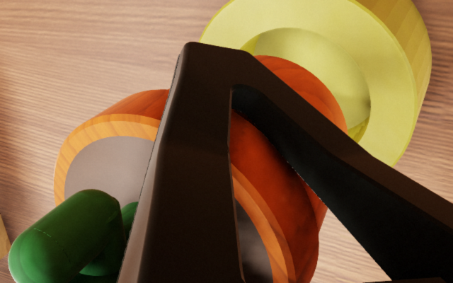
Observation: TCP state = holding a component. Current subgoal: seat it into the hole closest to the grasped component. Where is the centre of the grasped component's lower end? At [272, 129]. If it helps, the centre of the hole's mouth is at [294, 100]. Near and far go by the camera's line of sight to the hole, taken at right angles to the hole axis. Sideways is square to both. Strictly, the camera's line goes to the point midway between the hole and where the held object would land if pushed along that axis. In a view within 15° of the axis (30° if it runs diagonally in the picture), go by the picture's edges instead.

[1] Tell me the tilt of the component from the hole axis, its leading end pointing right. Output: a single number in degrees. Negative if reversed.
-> 4
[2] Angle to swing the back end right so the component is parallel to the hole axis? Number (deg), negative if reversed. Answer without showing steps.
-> 4
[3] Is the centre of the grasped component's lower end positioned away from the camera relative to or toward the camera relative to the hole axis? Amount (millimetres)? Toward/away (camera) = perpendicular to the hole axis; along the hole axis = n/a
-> 7 mm toward
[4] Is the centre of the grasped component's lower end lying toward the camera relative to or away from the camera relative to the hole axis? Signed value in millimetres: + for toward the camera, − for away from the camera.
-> 7
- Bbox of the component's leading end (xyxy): [205, 54, 349, 196]
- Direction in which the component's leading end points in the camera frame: [0.47, -0.44, 0.76]
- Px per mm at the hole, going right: 3.0
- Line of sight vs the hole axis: 32°
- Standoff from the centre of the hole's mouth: 30 mm
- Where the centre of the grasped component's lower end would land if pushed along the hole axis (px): [305, 87]
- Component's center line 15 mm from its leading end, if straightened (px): [252, 155]
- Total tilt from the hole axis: 4°
